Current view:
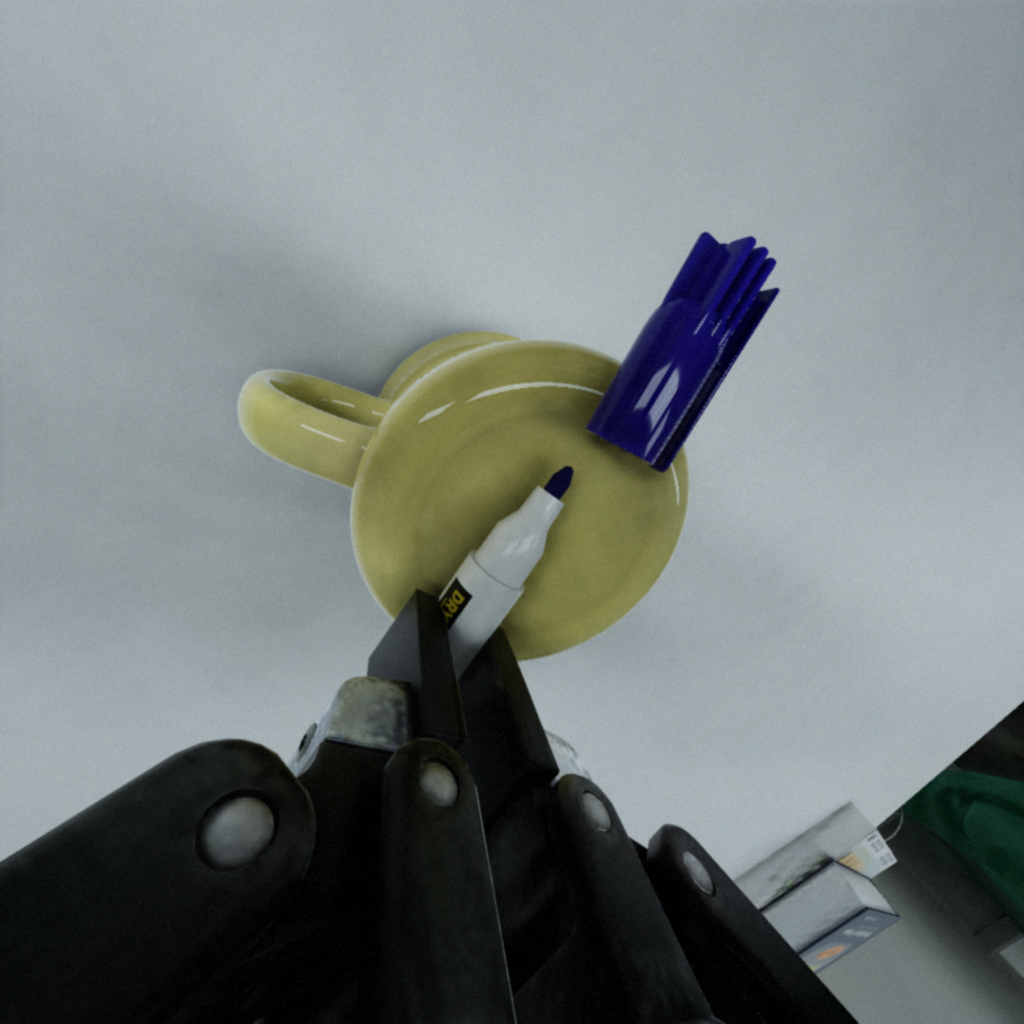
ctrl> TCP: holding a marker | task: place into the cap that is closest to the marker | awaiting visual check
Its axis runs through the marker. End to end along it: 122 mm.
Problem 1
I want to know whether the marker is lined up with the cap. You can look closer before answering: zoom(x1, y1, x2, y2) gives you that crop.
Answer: zoom(510, 360, 710, 560)
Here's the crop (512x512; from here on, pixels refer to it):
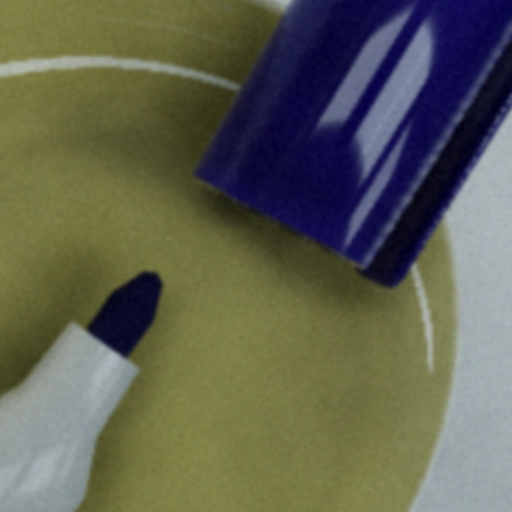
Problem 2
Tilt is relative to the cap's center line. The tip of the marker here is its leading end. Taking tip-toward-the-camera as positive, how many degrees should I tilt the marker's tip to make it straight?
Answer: 10 degrees
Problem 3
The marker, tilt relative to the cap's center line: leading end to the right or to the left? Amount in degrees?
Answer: right, 5 deg
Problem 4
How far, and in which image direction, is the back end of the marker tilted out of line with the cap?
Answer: 5° to the left
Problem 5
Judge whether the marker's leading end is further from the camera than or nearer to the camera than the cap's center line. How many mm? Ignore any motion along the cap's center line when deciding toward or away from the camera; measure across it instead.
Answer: Unclear from this view: probably between 11.0 mm nearer and 8.0 mm further. I'd look again from closer, or from another side.
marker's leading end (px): (156, 272)
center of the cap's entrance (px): (276, 223)
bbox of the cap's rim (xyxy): [204, 184, 350, 263]
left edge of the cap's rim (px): (203, 184)
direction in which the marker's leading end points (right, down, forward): [0.57, -0.81, -0.12]
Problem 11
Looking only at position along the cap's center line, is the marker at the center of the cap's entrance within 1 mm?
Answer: no
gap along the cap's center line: 8.2 mm
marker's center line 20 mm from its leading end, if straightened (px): (47, 465)
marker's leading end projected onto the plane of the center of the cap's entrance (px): (206, 185)
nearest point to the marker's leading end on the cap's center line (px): (223, 311)
